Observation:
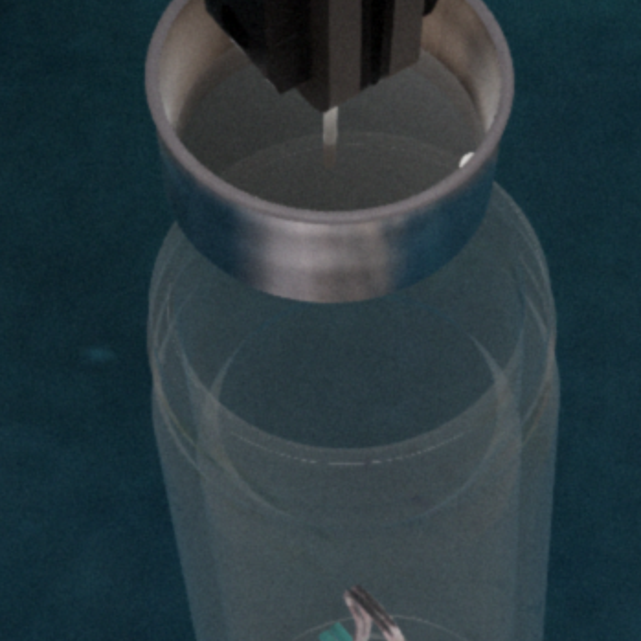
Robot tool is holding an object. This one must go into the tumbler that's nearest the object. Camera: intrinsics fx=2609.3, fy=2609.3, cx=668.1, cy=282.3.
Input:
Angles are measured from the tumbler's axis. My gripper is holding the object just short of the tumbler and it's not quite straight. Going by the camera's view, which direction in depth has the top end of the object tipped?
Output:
Away from the camera

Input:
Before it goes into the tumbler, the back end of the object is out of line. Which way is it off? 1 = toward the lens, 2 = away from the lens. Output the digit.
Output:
2

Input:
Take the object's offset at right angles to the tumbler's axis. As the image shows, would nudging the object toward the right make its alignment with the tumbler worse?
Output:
No

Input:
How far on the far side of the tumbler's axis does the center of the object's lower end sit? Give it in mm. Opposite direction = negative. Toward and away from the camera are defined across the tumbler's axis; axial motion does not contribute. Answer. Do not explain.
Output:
3

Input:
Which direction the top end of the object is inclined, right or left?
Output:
It is inclined to the right.

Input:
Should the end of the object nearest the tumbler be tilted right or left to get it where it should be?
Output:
right

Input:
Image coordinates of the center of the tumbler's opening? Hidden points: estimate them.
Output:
(351, 291)

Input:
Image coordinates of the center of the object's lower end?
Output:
(329, 166)

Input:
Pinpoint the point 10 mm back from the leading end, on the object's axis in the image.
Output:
(330, 124)

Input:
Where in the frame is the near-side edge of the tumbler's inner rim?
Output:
(361, 447)

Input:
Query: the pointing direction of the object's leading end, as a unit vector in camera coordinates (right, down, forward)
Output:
[-0.12, 0.56, 0.82]

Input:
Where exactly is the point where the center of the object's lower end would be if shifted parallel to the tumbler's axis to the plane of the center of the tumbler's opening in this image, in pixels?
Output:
(337, 276)

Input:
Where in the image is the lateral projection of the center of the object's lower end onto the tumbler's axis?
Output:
(344, 181)
